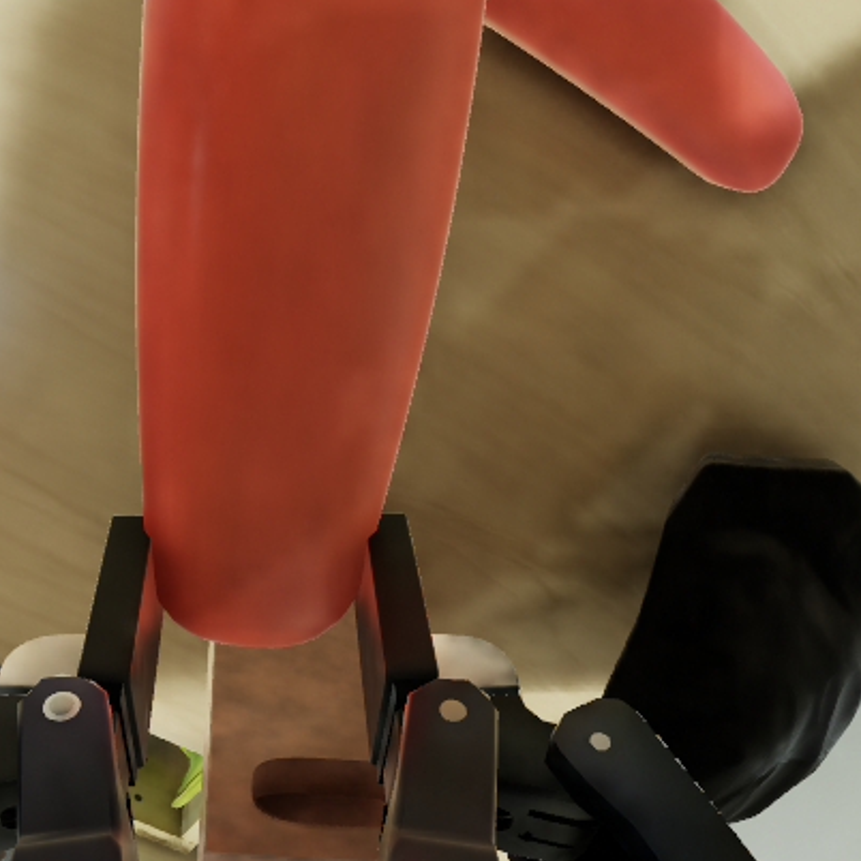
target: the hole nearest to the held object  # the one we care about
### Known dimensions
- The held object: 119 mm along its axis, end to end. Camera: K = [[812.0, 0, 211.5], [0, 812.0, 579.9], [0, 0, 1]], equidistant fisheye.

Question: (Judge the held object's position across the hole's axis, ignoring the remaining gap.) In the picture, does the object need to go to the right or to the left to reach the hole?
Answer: It needs to go to the right.
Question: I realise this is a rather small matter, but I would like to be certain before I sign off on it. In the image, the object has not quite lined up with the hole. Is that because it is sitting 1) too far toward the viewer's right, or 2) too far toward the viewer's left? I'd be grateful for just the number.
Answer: 2
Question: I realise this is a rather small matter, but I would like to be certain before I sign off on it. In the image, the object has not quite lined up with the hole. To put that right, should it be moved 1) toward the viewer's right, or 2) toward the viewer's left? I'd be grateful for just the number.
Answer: 1
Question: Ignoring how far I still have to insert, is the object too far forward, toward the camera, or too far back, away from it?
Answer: It's too far back.
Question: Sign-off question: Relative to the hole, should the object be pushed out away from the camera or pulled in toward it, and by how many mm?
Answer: In toward the camera, 7.1 mm
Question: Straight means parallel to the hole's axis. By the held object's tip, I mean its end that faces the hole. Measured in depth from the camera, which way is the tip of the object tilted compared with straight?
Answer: Away from the camera
